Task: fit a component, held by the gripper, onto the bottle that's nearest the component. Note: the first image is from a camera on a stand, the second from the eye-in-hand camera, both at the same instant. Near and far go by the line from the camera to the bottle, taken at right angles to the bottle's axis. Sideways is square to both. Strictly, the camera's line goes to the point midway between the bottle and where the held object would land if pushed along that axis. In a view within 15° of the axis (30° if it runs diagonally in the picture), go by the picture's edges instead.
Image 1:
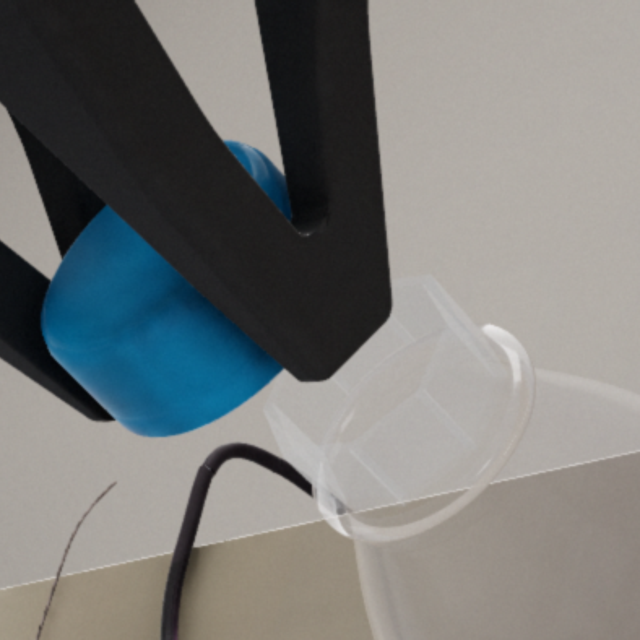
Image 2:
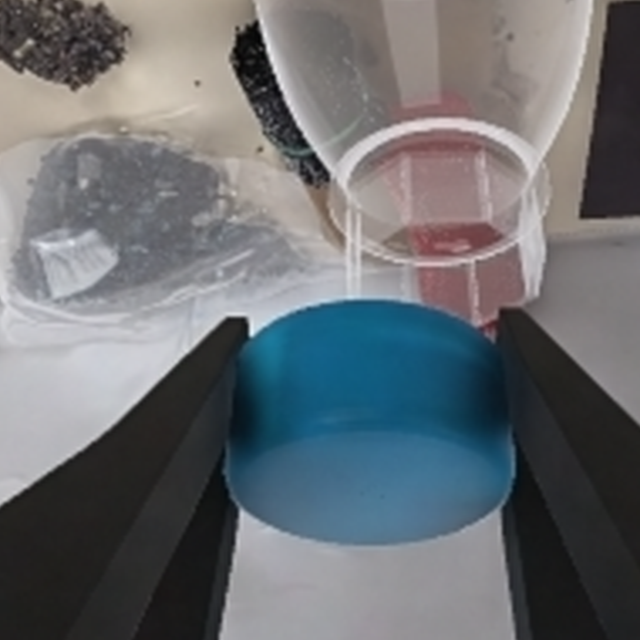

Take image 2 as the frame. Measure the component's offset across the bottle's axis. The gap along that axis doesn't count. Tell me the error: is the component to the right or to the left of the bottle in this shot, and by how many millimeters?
To the left, 10 millimeters

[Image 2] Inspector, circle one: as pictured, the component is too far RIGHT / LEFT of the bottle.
Left

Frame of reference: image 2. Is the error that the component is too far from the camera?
Yes

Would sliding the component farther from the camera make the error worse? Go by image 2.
Yes

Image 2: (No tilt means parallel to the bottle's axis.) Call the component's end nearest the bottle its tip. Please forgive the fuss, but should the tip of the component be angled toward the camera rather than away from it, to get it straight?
Yes
